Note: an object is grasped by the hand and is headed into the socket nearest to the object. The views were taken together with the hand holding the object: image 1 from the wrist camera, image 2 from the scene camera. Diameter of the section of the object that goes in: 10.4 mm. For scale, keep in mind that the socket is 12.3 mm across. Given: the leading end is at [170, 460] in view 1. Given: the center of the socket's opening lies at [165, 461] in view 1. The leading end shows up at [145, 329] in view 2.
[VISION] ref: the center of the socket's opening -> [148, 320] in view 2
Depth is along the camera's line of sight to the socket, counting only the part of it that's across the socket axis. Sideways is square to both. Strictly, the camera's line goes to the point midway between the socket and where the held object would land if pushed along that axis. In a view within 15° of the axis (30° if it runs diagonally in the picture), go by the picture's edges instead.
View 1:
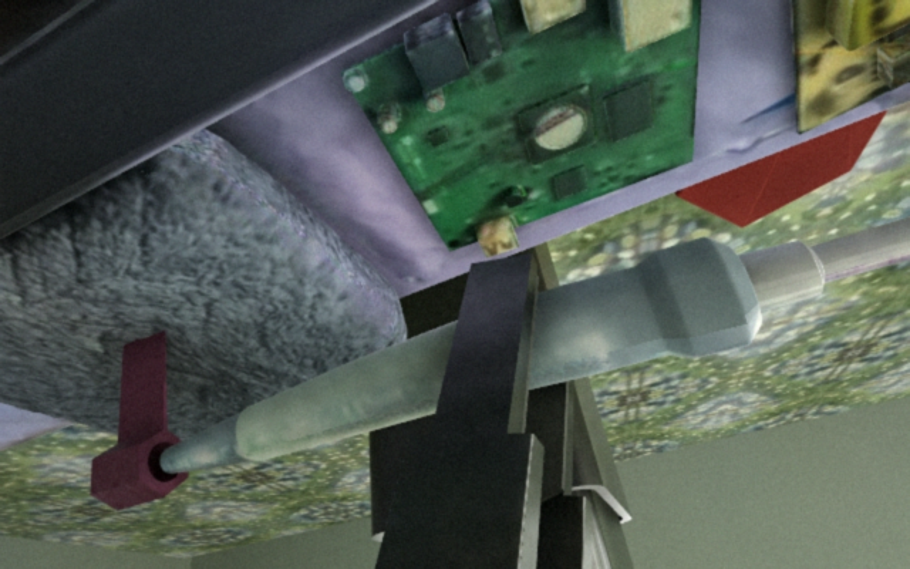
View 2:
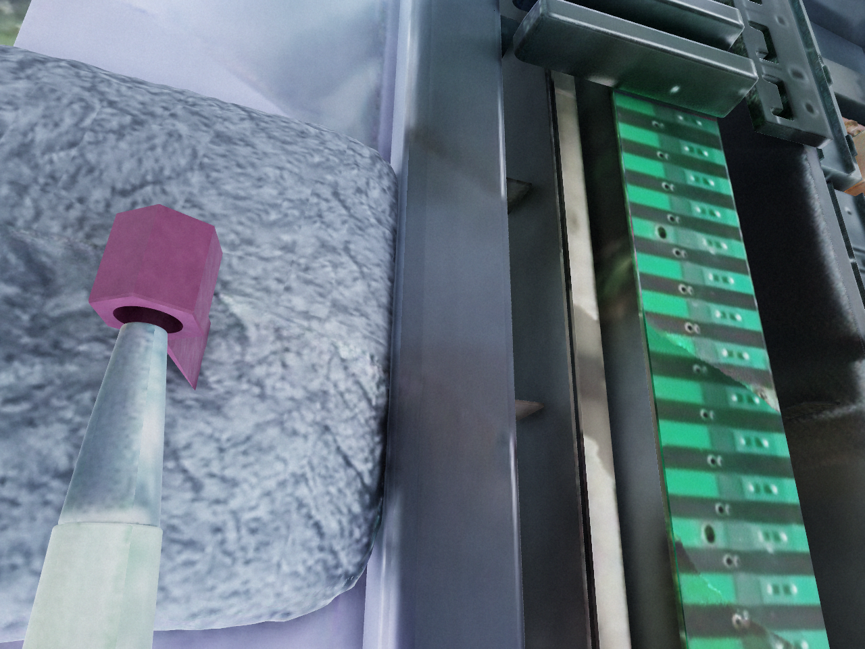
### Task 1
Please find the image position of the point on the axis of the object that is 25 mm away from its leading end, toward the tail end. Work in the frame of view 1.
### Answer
[231, 441]
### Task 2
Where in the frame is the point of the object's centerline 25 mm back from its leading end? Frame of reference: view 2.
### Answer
[117, 463]
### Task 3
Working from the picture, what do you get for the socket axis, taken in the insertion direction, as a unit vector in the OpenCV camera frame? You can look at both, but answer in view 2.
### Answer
[0.05, -0.91, 0.41]
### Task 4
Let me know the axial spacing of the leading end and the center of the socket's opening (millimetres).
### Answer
2.1
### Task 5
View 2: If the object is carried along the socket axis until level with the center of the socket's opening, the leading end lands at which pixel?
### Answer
[147, 320]
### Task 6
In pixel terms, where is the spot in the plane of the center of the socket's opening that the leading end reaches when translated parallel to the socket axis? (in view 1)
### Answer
[165, 462]
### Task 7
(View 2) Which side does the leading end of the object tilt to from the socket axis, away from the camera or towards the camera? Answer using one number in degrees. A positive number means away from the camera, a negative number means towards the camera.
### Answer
1.9
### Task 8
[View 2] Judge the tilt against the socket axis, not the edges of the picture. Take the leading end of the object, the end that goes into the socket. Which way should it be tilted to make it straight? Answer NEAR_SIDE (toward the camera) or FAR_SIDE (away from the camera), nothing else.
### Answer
NEAR_SIDE
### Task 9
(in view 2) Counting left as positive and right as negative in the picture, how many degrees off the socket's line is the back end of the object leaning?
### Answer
-3.1°
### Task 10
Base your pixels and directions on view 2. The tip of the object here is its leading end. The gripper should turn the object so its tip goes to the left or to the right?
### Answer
So the tip goes to the right.
